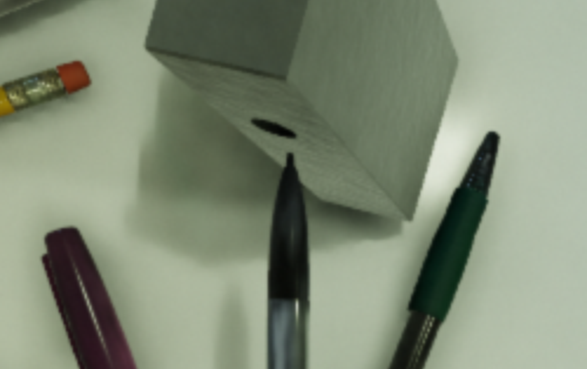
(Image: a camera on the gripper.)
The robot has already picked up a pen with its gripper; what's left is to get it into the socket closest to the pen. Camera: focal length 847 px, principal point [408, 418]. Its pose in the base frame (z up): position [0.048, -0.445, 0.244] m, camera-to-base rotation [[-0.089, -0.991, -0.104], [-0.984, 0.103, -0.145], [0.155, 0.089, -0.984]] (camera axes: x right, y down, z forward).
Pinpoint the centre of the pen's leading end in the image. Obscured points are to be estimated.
[290, 153]

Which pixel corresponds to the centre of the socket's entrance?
[273, 128]

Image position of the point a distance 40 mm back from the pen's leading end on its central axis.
[287, 358]

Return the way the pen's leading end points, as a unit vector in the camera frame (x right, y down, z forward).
[0.03, -0.99, -0.10]

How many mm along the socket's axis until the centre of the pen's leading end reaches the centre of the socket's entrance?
5.7 mm

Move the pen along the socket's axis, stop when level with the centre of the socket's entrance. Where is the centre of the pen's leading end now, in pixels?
[298, 125]

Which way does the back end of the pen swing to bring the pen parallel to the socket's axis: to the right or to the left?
Left

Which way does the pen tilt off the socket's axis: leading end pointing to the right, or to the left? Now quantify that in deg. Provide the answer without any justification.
Left, 15 degrees

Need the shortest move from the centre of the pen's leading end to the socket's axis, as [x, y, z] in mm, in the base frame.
[1.8, 4.6, -9.3]

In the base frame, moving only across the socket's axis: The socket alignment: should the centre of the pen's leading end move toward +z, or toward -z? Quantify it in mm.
-z, 9.3 mm

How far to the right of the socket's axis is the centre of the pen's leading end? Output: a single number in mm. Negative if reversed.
+4.5

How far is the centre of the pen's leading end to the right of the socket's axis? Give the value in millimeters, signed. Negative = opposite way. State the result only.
+4.5

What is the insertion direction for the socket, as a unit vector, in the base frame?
[0.93, -0.37, 0.00]

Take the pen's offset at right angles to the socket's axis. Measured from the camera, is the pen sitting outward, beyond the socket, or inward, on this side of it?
Inward

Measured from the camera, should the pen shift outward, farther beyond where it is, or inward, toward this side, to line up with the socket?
Outward
